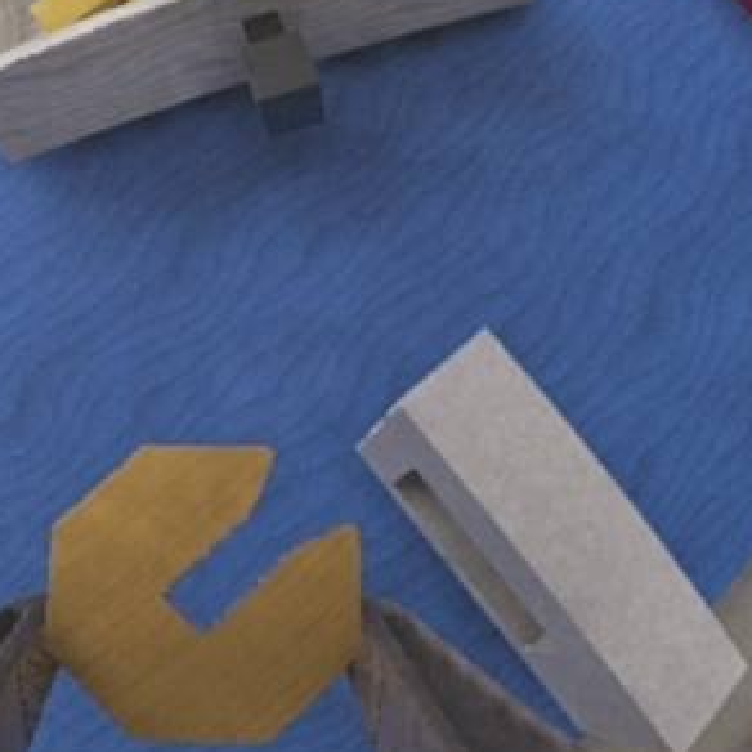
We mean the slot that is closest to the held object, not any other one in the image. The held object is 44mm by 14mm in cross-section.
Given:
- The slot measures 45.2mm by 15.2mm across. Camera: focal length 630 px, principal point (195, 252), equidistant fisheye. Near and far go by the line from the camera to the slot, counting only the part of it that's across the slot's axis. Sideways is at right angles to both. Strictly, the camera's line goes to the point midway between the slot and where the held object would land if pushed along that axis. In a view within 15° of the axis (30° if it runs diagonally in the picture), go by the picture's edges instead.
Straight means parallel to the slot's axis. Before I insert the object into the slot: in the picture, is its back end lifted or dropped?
Dropped
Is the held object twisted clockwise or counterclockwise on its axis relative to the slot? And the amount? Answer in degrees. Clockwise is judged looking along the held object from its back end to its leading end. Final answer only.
0 degrees
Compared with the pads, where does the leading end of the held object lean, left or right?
Right
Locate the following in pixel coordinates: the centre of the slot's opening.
(475, 567)
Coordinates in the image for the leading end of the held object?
(306, 493)
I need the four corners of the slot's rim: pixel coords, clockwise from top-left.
(391, 482), (414, 467), (563, 654), (525, 650)
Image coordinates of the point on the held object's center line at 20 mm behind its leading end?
(214, 585)
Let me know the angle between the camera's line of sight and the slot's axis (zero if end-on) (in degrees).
72
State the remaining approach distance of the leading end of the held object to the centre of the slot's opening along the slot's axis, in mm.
19 mm
